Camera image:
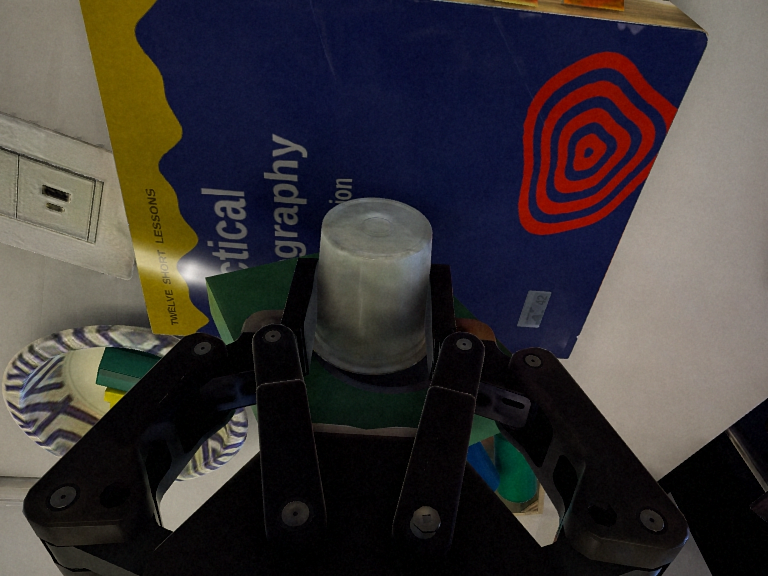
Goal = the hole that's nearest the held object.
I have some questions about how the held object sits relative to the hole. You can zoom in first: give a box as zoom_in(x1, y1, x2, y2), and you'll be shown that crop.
zoom_in(200, 170, 480, 450)
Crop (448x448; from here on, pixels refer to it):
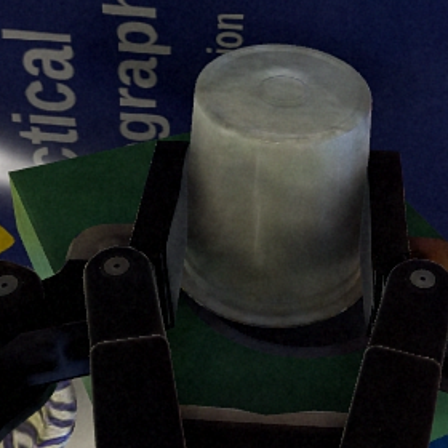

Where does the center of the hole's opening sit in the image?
[298, 265]

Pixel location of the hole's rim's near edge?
[293, 346]

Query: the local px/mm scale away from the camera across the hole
2.8

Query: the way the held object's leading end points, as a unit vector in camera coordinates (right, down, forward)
[-0.07, 0.76, 0.64]

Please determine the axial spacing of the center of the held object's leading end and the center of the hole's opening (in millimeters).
2 mm

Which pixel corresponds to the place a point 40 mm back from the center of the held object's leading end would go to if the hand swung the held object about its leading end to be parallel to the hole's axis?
[282, 103]

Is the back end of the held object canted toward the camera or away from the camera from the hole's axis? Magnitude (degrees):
toward, 3.4 deg

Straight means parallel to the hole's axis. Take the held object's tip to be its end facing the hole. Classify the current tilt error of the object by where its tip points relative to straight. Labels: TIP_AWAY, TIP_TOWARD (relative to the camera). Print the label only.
TIP_AWAY

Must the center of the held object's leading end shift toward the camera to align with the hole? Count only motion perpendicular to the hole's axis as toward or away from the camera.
yes

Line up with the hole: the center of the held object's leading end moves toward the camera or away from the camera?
toward
